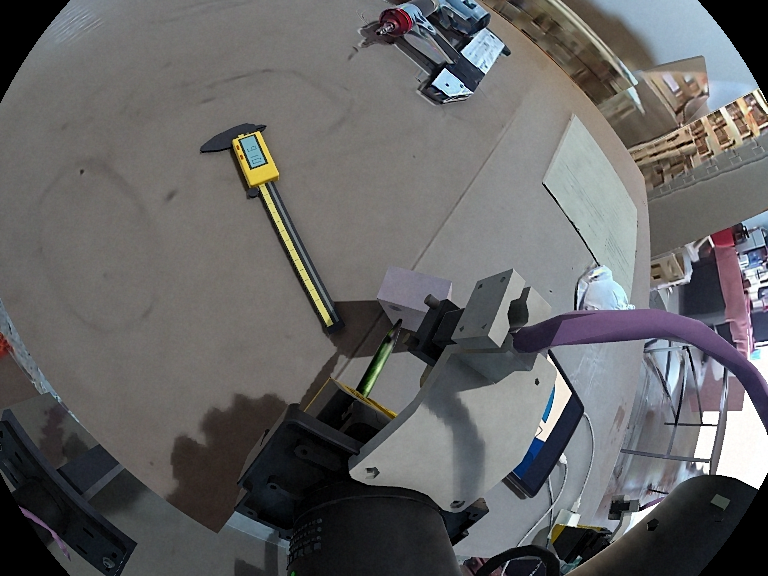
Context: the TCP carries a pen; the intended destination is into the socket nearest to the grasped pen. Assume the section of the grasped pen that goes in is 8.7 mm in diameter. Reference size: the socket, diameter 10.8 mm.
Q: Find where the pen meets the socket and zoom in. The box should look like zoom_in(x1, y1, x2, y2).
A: zoom_in(340, 270, 440, 370)
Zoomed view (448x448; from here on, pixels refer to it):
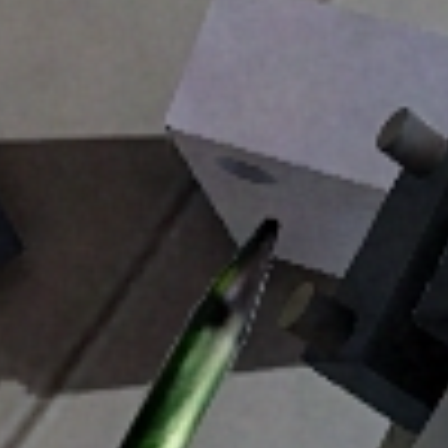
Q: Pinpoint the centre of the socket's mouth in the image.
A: (245, 171)
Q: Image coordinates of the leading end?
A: (275, 217)
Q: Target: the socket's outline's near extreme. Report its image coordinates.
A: (247, 163)
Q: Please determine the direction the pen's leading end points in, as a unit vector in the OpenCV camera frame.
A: [0.45, -0.78, 0.44]
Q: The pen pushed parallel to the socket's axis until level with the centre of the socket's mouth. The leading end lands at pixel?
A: (288, 181)
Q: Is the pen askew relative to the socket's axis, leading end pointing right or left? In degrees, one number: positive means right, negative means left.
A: +7.1
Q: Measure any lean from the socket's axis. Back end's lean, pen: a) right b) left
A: b
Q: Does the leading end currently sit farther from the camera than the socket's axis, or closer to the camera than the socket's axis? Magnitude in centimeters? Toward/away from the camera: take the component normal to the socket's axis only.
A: Can't tell exactly from this view: somewhere between 1.20 cm closer and 0.10 cm farther. A closer look or another angle would help.
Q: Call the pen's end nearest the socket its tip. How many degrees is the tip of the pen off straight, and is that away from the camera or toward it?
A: 9.3°, away from the camera
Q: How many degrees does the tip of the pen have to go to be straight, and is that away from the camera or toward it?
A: 9.3°, toward the camera
